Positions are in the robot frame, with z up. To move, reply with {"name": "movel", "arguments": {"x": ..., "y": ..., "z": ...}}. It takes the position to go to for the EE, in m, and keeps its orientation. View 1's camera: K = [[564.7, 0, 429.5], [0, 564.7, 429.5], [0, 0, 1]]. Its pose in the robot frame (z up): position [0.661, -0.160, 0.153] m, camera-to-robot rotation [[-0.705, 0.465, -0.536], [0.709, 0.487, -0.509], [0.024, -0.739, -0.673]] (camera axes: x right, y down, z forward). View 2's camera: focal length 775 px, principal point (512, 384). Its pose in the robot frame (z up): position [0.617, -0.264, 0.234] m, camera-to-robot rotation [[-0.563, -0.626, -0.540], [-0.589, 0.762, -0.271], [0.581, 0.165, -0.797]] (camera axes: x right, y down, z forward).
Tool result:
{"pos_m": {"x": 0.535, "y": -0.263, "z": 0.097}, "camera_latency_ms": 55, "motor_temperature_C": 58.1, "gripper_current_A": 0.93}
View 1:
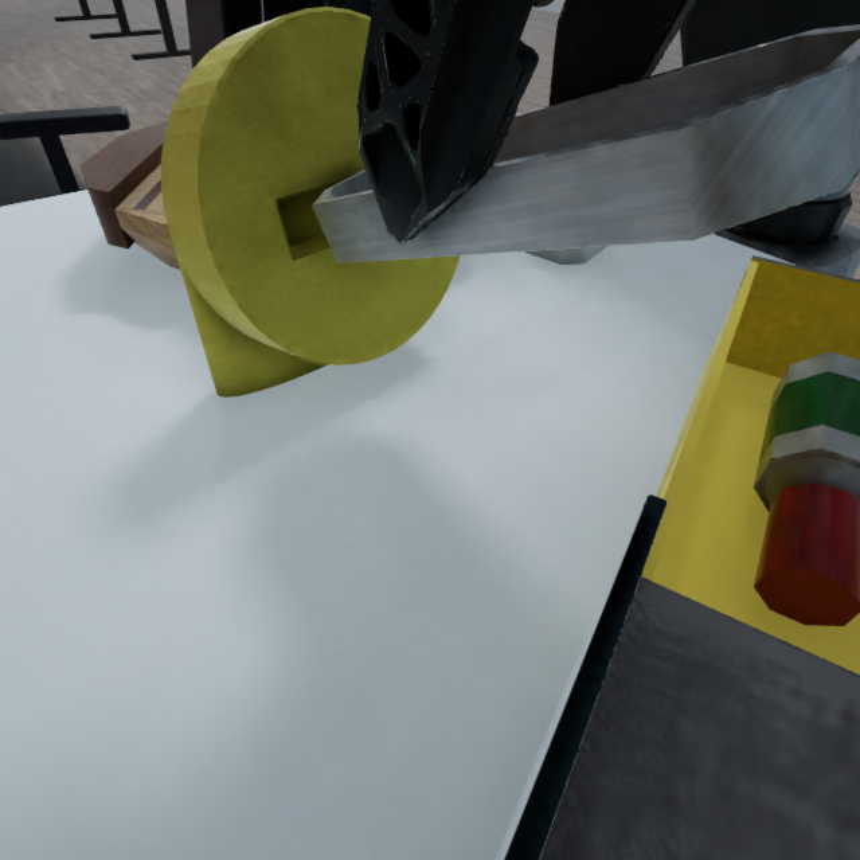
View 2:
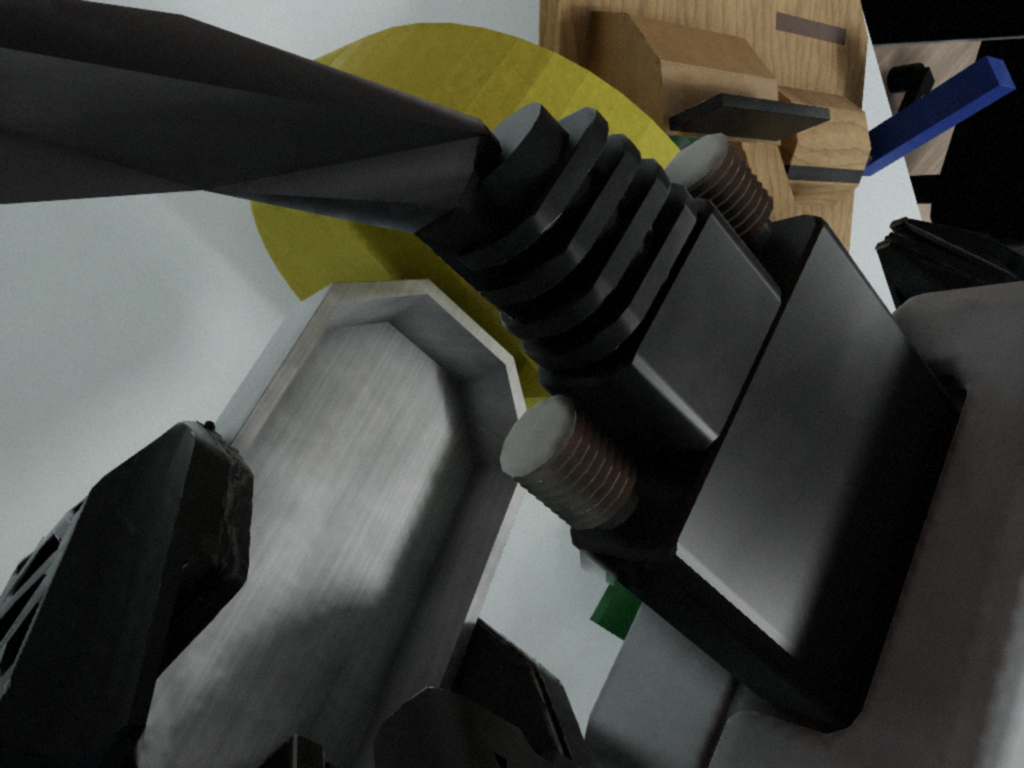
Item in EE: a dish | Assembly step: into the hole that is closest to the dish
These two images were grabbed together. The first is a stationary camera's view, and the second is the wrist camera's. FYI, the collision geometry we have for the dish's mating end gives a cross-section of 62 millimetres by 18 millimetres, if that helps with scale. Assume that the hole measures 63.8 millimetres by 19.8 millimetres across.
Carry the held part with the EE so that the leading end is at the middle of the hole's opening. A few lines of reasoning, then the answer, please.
Now at {"x": 0.535, "y": -0.263, "z": 0.097}
Move by {"x": -0.001, "y": -0.005, "z": -0.004}
x: 0.535 - 0.001 = 0.534
y: -0.263 - 0.005 = -0.268
z: 0.097 - 0.004 = 0.093
Answer: {"name": "movel", "arguments": {"x": 0.534, "y": -0.268, "z": 0.093}}
